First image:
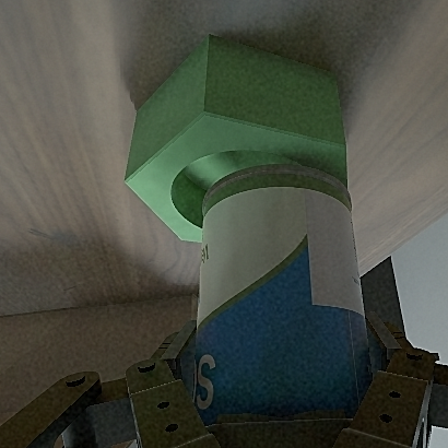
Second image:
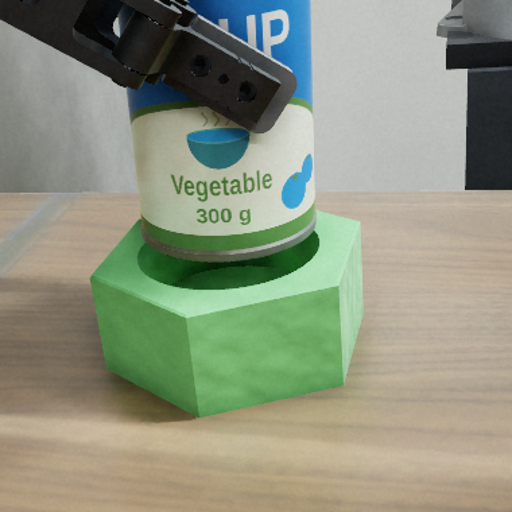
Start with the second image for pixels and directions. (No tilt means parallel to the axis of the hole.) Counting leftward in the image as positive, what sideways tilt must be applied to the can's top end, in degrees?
2°
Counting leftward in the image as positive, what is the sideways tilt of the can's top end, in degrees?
-2°
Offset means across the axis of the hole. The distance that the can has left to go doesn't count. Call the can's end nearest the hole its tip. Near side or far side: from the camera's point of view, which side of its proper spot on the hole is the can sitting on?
Far side
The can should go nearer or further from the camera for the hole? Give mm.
Nearer, 13.1 mm.
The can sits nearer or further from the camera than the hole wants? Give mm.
Further, 13.1 mm.
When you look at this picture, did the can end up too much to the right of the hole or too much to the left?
right
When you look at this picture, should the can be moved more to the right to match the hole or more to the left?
left
